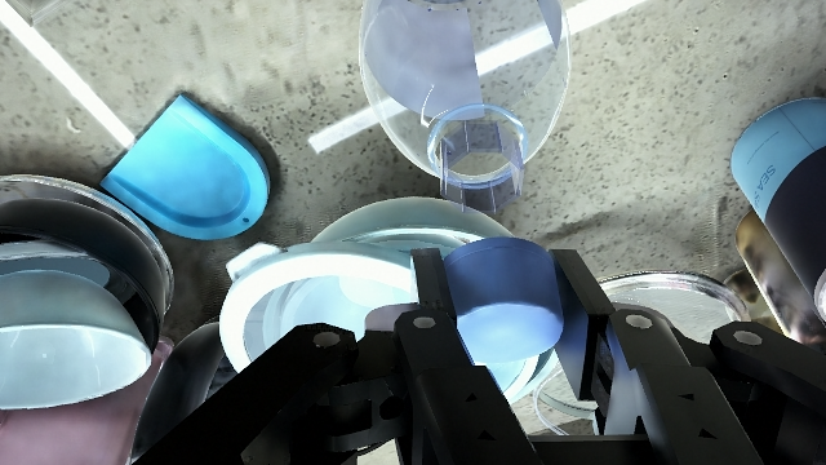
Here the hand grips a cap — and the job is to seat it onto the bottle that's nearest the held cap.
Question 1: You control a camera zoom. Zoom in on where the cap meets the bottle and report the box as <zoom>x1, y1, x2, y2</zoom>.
<zoom>390, 120, 670, 400</zoom>
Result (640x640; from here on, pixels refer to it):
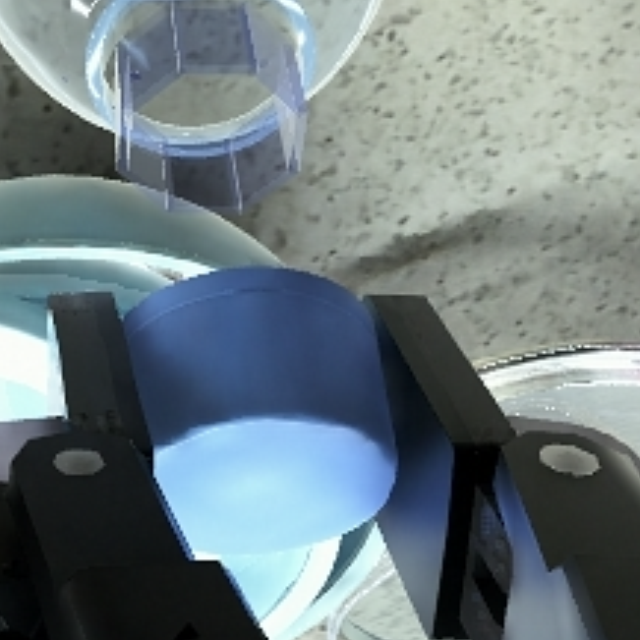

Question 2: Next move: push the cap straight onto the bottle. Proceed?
No. Tilt the cap's back end 10 degrees nearer to the camera, pivoting on its leading end. Shift the cap 7 mm nearer to the camera. Then push it straight on.

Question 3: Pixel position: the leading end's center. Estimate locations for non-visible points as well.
[240, 349]

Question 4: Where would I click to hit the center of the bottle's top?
[211, 142]

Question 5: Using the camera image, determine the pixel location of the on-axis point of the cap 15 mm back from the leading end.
[254, 464]

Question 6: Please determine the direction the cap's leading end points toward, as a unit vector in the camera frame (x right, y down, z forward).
[-0.02, -0.77, 0.63]

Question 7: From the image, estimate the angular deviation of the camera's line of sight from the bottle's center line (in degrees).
37 degrees

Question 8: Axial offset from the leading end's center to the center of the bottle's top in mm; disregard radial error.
30 mm

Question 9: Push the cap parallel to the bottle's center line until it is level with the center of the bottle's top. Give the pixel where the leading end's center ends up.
[216, 183]

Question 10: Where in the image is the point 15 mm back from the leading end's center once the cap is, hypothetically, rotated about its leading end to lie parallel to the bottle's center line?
[254, 449]
